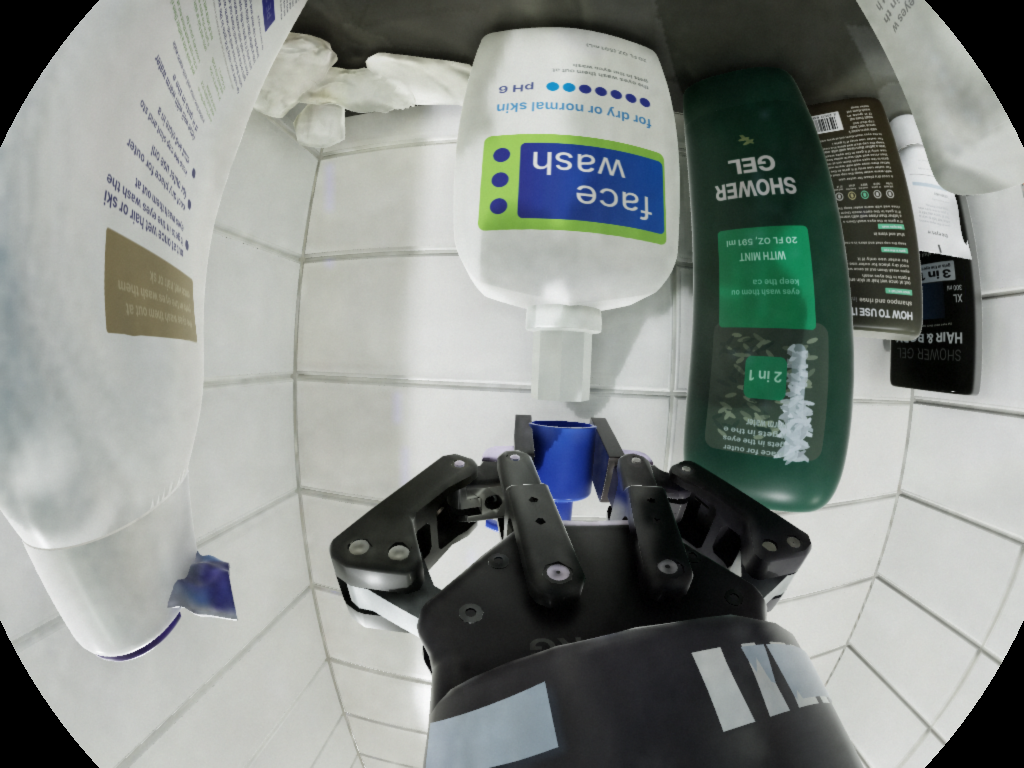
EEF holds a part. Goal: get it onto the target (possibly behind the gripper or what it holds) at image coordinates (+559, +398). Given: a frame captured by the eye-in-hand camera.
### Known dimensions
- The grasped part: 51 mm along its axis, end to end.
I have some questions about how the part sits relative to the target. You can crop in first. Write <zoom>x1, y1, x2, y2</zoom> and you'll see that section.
<zoom>450, 350, 620, 520</zoom>
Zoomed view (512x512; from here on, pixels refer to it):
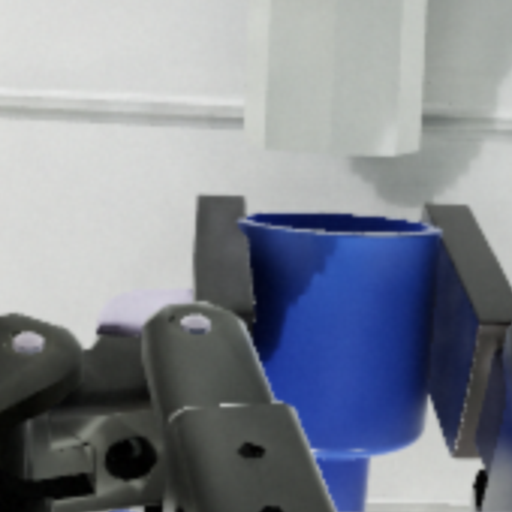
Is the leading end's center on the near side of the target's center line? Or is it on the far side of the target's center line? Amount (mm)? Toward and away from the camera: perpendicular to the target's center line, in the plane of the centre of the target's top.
Hard to tell from this view: somewhere between 5 mm to the near side and 15 mm to the far side. I'd look again from closer, or from another side.
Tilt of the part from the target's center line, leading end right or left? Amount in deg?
0.0 degrees
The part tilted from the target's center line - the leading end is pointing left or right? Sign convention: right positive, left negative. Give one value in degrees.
0.0
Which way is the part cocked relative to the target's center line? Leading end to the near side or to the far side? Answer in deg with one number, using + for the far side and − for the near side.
2.9
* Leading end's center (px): (338, 222)
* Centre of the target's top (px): (331, 146)
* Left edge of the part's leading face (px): (232, 216)
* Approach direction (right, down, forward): [0.04, -1.00, -0.06]
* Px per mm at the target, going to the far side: 0.6
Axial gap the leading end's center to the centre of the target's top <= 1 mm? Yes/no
No
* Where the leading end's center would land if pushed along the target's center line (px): (342, 147)
